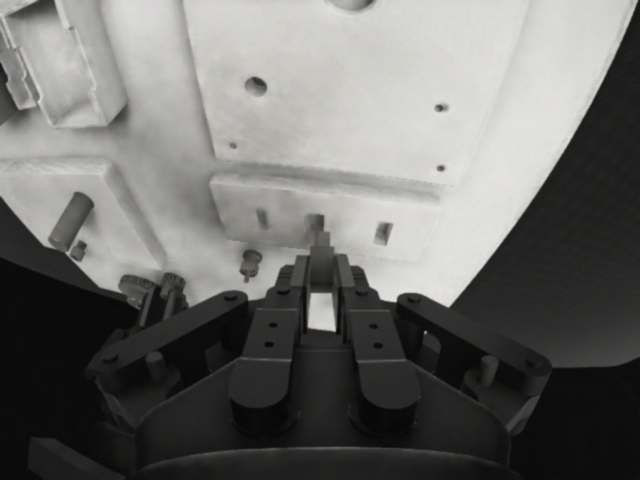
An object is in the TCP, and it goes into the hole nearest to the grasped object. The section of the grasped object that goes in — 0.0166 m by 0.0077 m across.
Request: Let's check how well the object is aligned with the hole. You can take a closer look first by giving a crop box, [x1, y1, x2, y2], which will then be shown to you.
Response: [260, 190, 380, 310]
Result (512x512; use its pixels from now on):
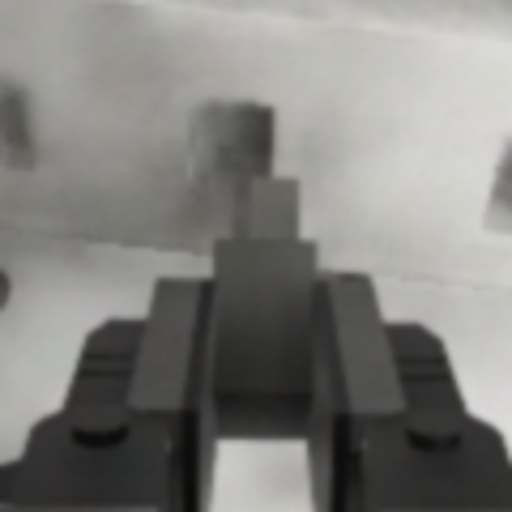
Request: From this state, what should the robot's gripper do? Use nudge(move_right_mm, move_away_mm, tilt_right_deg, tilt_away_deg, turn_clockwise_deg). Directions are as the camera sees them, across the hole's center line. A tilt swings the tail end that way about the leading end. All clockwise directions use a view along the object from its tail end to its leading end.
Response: nudge(-5.4, 0.2, -7, -11, 0)
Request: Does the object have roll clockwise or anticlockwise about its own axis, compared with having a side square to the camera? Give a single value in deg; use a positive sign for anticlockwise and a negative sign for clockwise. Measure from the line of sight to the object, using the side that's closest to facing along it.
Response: -0.5
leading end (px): (265, 205)
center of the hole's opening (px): (229, 152)
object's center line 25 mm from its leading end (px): (262, 403)
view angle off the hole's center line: 53.0°
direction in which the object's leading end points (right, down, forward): [0.02, -0.92, 0.40]
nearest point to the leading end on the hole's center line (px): (221, 199)
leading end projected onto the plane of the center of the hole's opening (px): (272, 159)
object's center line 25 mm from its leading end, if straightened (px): (237, 385)
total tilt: 13.2°
